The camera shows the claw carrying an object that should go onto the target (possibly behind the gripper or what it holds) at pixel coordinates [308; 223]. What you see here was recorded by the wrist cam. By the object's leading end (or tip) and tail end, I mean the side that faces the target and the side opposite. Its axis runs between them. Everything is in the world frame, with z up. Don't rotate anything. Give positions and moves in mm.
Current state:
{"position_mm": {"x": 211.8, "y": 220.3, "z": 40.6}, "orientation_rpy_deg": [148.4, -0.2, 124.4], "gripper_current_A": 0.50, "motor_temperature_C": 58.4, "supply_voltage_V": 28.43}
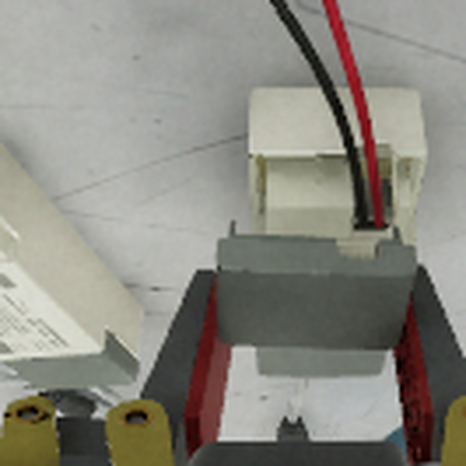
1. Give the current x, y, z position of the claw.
{"x": 211.8, "y": 220.3, "z": 40.6}

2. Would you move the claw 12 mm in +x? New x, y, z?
{"x": 223.8, "y": 220.3, "z": 40.6}

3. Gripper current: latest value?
0.50 A
